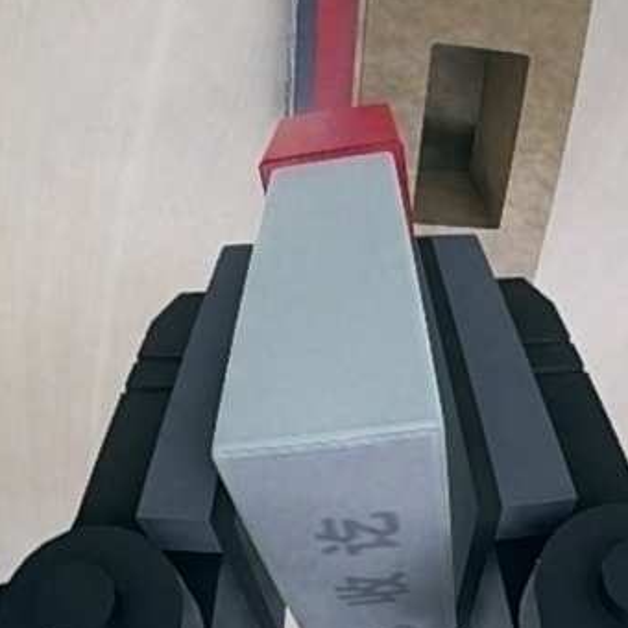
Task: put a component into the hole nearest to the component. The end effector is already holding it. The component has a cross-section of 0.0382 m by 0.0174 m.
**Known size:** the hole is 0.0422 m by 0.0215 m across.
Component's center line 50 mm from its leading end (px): (359, 446)
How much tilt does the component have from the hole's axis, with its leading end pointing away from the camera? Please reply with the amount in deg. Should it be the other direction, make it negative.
1
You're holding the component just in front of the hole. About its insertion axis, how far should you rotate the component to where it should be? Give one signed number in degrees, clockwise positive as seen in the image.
+12°
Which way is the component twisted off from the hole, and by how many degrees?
Counterclockwise, 12°
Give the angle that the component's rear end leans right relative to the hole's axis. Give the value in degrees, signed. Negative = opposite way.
1
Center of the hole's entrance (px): (469, 141)
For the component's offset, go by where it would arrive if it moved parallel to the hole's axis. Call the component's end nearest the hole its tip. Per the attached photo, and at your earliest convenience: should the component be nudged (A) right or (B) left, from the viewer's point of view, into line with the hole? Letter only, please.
A
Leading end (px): (351, 221)
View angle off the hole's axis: 21°
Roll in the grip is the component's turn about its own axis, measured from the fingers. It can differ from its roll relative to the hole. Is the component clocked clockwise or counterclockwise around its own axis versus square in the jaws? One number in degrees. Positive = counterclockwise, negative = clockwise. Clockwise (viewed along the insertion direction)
6
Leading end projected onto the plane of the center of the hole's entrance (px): (350, 154)
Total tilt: 1°
